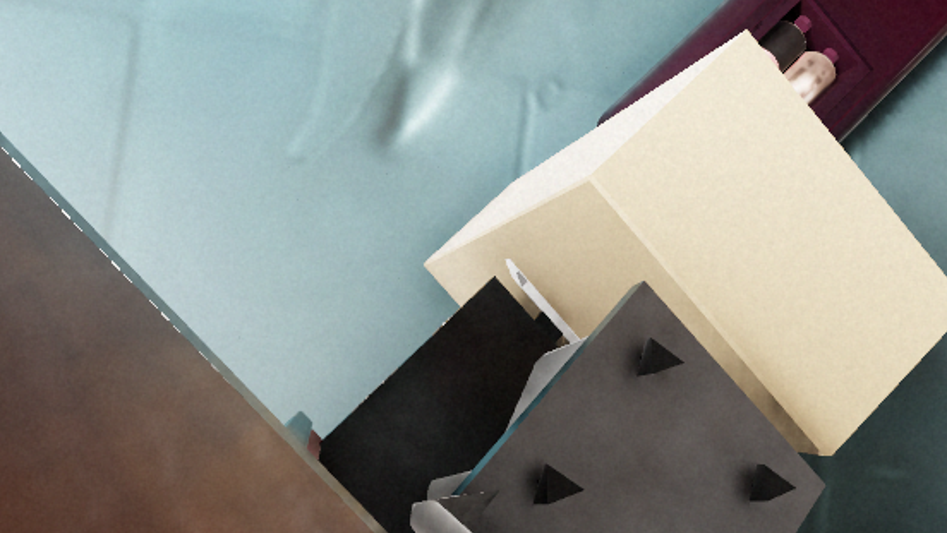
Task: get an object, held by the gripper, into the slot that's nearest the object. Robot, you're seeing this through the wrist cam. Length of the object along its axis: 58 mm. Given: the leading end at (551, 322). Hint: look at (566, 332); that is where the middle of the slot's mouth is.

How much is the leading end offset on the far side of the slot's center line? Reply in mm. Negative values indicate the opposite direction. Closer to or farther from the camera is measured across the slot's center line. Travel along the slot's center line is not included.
-1.6
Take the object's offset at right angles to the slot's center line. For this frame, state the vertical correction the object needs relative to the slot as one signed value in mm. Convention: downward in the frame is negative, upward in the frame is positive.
-3.3 mm
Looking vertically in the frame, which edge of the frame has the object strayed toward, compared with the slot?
The top edge
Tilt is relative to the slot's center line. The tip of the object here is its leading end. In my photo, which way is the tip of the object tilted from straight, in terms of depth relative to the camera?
Away from the camera
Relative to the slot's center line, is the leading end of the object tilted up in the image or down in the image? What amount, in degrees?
Up, 1°
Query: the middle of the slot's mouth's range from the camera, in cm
18.5 cm
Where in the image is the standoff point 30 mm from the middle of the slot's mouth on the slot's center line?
(454, 440)
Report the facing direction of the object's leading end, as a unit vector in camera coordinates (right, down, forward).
[0.70, -0.67, 0.25]
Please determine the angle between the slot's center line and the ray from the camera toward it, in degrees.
75°
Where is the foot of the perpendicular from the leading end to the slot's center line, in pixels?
(562, 336)
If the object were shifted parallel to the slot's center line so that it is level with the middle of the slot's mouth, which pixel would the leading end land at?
(556, 318)
